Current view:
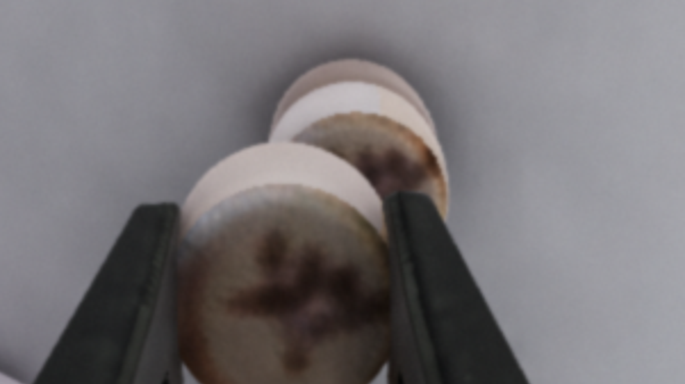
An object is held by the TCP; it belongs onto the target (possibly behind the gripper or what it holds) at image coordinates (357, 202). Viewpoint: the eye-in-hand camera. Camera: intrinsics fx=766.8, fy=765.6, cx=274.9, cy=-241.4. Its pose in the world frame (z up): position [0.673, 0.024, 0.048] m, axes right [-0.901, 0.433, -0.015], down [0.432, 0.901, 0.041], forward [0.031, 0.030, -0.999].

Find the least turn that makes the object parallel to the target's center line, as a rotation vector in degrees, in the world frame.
[-3, 1, 0]

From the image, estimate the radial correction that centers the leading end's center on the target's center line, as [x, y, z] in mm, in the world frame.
[-7.2, 8.5, 0.0]

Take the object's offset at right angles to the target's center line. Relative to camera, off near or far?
Near

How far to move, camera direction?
5.3 mm away from the camera.

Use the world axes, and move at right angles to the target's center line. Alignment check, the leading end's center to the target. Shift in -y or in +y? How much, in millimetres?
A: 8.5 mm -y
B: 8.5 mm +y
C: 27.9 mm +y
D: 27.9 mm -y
B

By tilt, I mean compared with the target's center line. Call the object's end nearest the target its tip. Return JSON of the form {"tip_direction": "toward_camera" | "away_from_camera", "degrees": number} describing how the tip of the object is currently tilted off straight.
{"tip_direction": "away_from_camera", "degrees": 3}

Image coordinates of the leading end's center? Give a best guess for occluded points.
[284, 246]

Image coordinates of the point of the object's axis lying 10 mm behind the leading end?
[283, 305]

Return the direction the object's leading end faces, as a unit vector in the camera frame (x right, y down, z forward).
[0.02, 0.01, 1.00]

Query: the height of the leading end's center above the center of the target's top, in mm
15.8

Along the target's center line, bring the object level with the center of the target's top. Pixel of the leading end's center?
[284, 169]

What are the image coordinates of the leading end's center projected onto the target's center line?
[369, 284]
